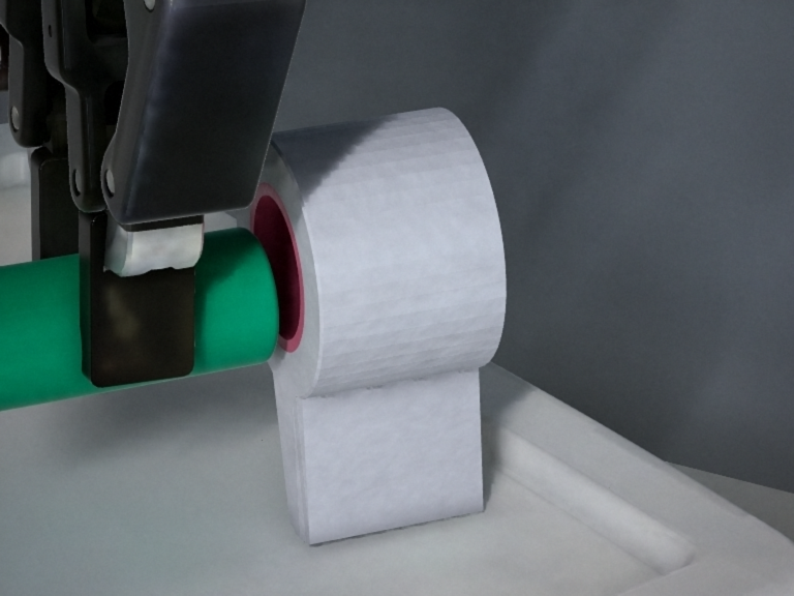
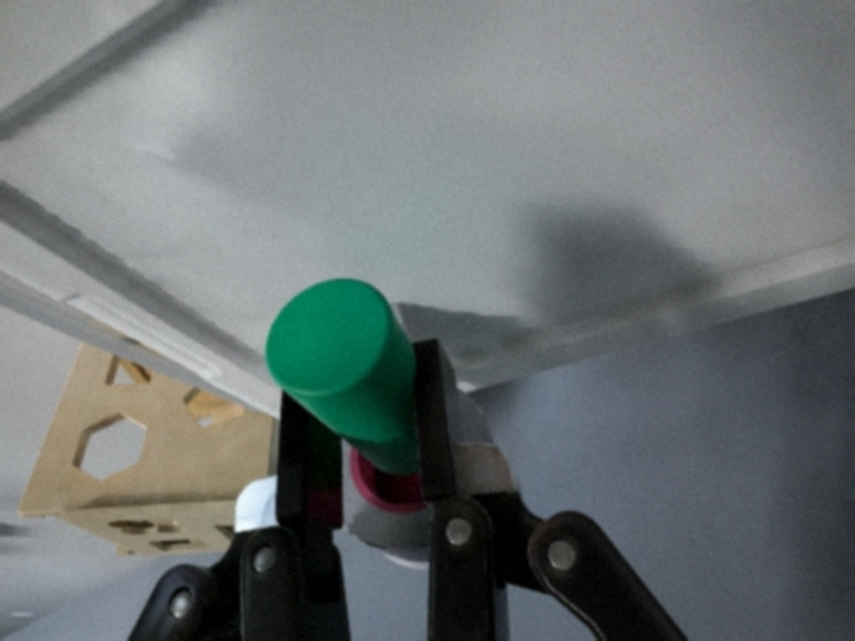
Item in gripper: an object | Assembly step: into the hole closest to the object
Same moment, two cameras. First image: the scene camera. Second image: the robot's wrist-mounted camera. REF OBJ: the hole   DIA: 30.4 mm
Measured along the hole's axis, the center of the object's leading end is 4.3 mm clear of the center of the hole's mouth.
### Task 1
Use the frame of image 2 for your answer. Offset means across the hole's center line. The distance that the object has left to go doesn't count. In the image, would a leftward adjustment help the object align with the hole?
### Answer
Yes
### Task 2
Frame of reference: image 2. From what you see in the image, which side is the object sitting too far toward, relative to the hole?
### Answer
The right
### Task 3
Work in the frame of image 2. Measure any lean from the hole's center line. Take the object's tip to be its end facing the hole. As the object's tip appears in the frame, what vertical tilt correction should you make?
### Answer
Tip tilted down
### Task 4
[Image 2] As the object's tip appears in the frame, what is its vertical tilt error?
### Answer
Tip tilted up
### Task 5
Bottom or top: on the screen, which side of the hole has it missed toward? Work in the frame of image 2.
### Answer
top
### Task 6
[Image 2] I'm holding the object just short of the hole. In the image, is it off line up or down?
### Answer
up
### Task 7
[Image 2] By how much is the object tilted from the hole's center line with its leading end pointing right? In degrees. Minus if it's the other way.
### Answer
3
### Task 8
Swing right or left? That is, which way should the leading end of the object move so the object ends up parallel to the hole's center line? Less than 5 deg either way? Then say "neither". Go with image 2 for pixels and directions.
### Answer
neither
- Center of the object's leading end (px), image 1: (255, 294)
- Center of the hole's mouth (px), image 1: (276, 267)
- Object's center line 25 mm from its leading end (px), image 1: (142, 313)
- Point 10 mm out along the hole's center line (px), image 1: (230, 275)
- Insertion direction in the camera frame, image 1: [0.94, -0.16, 0.31]
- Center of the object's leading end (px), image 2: (406, 429)
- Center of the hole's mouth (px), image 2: (404, 453)
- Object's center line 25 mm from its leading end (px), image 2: (381, 398)
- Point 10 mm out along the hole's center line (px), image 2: (397, 442)
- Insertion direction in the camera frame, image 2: [0.18, 0.55, 0.82]
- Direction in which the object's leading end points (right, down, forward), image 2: [0.24, 0.51, 0.82]
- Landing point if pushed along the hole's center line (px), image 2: (409, 434)
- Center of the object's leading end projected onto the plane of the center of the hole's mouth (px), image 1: (274, 291)
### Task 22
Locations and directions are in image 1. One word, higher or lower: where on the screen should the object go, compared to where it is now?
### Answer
higher
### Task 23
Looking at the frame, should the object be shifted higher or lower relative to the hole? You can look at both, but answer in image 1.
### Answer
Higher
